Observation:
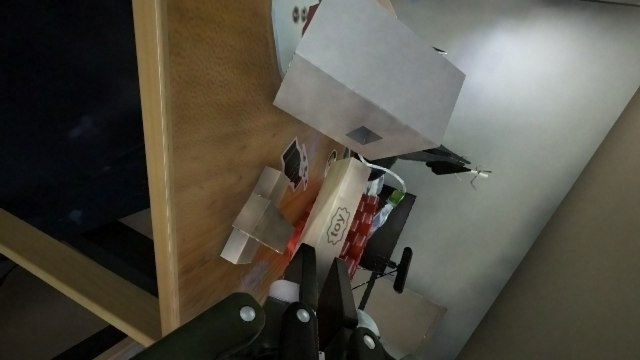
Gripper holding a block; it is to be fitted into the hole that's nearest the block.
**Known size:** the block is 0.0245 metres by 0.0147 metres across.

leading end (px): [350, 164]
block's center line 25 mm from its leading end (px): [335, 202]
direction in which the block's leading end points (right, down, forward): [0.38, -0.89, 0.23]
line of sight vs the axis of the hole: 67 deg
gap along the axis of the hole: 2.24 cm
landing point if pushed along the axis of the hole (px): [364, 132]
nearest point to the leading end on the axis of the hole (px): [349, 167]
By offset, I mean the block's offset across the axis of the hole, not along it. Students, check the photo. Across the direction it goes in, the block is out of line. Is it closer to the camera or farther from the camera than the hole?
Closer
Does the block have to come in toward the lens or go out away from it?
out
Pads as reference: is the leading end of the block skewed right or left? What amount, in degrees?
1 deg left
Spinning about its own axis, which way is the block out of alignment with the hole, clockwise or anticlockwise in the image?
It's out clockwise.
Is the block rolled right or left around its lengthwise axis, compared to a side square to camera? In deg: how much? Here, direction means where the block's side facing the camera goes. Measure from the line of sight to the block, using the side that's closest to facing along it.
28 deg right
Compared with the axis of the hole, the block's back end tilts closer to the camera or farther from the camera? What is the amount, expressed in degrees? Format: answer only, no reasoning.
4 deg closer
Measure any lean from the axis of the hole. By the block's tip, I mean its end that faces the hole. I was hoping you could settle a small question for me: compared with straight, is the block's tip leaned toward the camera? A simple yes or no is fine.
No
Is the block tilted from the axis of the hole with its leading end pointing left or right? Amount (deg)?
1 deg left
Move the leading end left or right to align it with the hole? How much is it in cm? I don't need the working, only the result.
0.02 cm left
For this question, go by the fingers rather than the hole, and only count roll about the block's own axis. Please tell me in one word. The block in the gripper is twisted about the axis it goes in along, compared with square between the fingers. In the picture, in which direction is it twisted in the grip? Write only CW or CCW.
CW
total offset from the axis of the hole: 0.65 cm
